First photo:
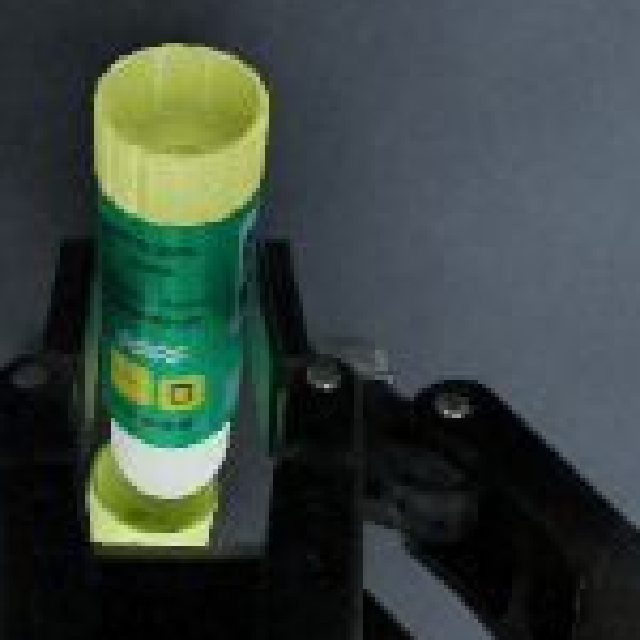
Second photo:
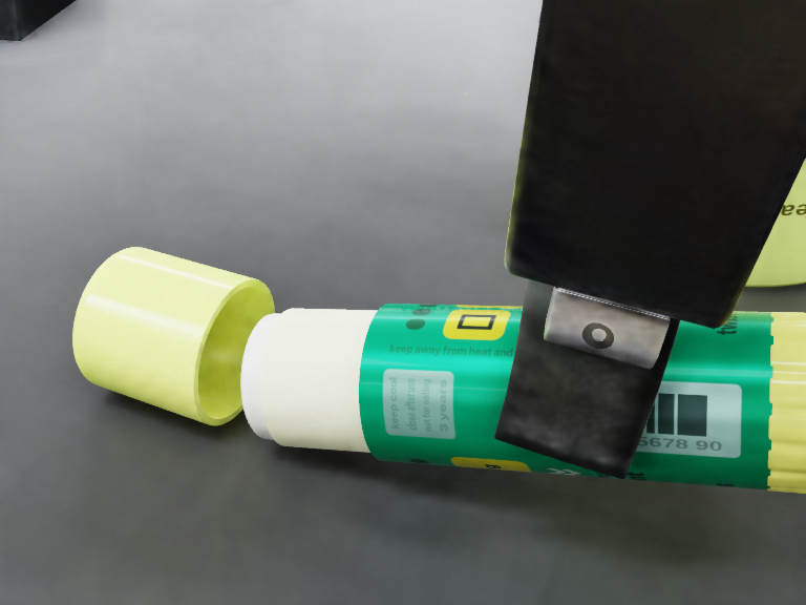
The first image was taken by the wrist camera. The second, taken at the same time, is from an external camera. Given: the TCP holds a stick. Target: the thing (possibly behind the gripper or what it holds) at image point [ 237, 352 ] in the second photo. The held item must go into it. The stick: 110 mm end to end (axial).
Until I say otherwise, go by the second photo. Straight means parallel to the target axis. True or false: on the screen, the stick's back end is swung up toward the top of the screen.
True
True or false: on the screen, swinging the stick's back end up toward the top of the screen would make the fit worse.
True
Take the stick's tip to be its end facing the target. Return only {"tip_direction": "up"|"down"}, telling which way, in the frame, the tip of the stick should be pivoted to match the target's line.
{"tip_direction": "up"}
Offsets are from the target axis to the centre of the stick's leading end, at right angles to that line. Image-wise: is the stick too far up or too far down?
Too far down
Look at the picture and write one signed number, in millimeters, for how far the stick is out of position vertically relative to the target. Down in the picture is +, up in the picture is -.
+2 mm
